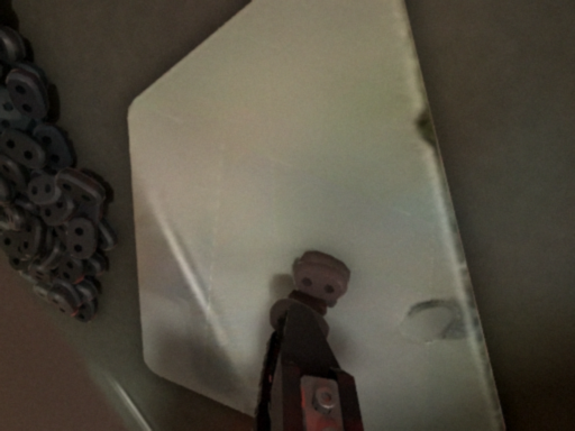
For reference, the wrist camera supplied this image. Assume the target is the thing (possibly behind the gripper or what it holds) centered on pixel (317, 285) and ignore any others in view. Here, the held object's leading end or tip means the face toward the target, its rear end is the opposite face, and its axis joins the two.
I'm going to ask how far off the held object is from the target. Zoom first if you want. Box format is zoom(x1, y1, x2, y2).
zoom(250, 250, 370, 370)
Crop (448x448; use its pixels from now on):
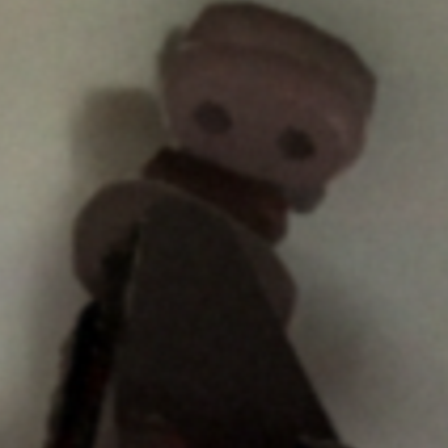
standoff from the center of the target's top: 18.6 mm
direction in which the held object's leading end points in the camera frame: [0.44, -0.40, 0.81]
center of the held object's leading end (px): x=197, y=250
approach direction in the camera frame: [0.35, -0.46, 0.82]
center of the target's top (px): x=252, y=131
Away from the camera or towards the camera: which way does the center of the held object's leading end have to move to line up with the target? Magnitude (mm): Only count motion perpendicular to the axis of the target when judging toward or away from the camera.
0.1 mm towards
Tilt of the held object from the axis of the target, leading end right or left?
right
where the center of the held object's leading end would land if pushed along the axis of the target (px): x=254, y=133
